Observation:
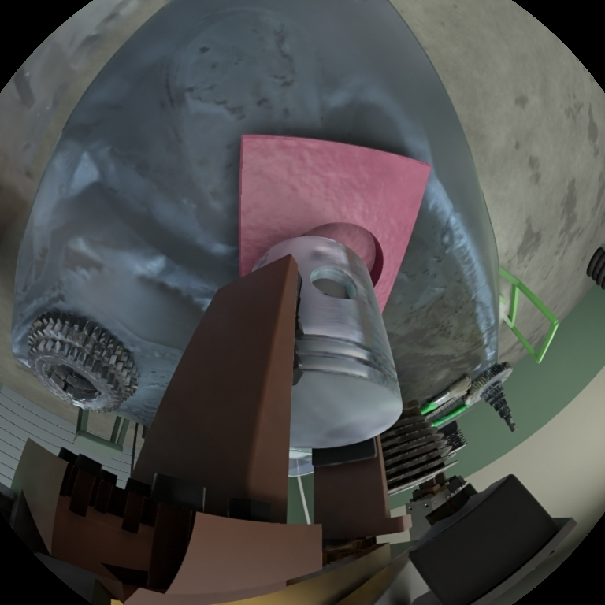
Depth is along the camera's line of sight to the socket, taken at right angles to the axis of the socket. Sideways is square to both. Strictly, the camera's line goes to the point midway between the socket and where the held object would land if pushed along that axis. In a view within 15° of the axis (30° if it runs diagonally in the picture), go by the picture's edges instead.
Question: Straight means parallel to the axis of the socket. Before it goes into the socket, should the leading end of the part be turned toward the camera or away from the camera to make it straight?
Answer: toward
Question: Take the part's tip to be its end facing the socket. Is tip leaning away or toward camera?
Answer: away
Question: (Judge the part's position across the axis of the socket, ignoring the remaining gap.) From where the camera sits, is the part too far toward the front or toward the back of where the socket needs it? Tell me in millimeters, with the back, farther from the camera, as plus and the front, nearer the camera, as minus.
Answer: -6.5 mm
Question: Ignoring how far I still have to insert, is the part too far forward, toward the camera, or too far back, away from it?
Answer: It's too far forward.
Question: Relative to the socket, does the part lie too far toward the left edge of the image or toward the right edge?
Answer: It lies too far toward the left edge.
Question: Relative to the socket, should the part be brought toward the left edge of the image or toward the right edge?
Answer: It should be brought toward the right edge.
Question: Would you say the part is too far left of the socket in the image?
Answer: Yes
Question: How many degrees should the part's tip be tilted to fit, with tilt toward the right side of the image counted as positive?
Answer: -12°
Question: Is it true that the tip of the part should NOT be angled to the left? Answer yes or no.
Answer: no
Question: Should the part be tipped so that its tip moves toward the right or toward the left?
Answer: Its tip should move toward the left.
